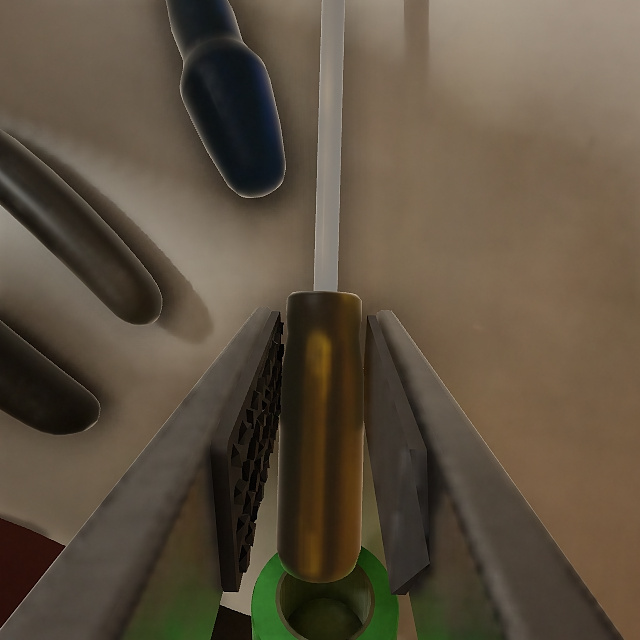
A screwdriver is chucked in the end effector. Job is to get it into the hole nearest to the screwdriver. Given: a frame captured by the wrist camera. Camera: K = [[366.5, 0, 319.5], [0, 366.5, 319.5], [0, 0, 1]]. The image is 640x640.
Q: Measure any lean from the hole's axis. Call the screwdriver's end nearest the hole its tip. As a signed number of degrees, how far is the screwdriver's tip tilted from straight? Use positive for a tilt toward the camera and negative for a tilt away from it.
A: +16°
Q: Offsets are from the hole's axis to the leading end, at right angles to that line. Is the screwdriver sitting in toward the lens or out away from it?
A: out
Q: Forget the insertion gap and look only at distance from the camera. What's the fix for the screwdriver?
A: Move it toward the camera.
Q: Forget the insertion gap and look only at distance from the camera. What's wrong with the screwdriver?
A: Too far from the camera.
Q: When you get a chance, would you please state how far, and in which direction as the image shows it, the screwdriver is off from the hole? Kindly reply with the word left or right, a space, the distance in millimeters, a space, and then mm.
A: left 2 mm
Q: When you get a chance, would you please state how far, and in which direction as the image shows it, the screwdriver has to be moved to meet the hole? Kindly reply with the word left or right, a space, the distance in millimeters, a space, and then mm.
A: right 2 mm
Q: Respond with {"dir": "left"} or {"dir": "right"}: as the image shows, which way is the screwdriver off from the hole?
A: {"dir": "left"}
